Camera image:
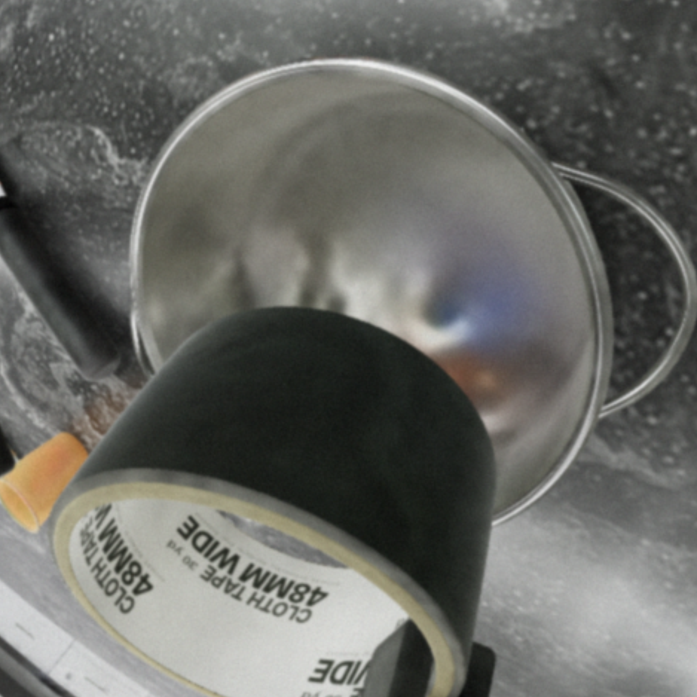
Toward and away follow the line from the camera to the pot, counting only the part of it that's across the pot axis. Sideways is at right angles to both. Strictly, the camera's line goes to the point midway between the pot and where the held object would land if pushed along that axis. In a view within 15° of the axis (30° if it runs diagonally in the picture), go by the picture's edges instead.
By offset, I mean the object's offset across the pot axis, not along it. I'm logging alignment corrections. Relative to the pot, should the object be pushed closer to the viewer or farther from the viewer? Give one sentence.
It should be pushed closer to the viewer.
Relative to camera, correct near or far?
Near
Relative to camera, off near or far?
Far
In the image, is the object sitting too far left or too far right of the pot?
Right
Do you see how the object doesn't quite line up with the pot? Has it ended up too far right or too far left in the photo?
It's ended up too far right.
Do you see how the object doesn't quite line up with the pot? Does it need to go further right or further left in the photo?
It needs to go further left.
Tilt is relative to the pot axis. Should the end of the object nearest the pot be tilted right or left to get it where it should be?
right
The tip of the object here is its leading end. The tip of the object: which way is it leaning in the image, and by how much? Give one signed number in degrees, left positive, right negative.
11°
